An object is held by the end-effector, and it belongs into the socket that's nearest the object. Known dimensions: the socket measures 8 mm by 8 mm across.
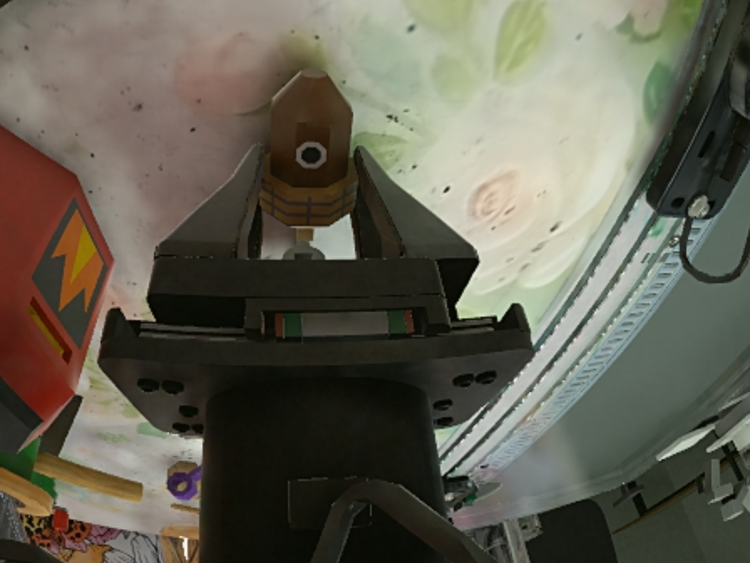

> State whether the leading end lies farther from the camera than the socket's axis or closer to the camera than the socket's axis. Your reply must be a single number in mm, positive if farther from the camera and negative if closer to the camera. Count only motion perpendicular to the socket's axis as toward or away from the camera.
+5.5
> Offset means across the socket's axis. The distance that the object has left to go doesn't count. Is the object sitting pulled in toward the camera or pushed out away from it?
Pushed out away from the camera, 5.5 mm.
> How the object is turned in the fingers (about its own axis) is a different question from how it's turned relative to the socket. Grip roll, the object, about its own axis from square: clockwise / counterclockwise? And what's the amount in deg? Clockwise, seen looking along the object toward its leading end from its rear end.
Can't tell exactly from this view: somewhere between 16° clockwise and 18° counterclockwise. I'd look again from closer, or from another side.
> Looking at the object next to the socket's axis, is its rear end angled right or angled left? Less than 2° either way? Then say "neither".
neither
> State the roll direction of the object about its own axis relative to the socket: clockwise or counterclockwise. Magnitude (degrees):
Unclear from this view: somewhere between 30° clockwise and 4° counterclockwise. I'd look again from closer, or from another side.
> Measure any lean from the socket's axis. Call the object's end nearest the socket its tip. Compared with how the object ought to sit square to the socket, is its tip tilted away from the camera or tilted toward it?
Toward it
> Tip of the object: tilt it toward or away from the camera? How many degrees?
Away, 2°
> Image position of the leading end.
(304,235)
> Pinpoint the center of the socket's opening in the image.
(303,260)
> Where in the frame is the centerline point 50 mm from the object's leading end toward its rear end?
(310,126)
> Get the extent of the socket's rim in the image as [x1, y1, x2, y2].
[294, 253, 314, 266]
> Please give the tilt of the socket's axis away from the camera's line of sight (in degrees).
46°
